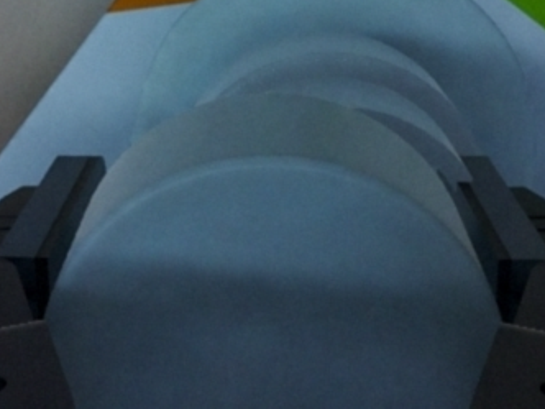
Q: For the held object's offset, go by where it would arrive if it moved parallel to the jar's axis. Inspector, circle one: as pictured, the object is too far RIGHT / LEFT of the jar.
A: Left

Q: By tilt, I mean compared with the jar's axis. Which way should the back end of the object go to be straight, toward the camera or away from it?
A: Toward the camera, by 4°.

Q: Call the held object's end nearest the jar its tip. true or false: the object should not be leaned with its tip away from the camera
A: false
